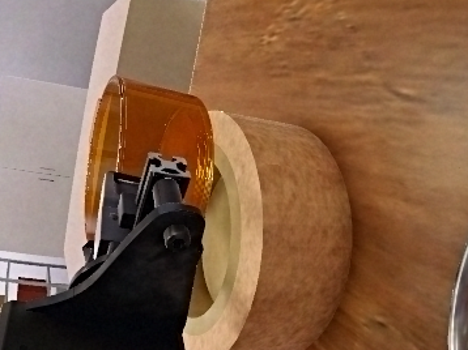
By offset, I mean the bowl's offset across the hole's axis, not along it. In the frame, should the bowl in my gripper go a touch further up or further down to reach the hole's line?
down

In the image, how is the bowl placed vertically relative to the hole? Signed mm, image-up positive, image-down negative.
+31.3 mm

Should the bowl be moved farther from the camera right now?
Yes
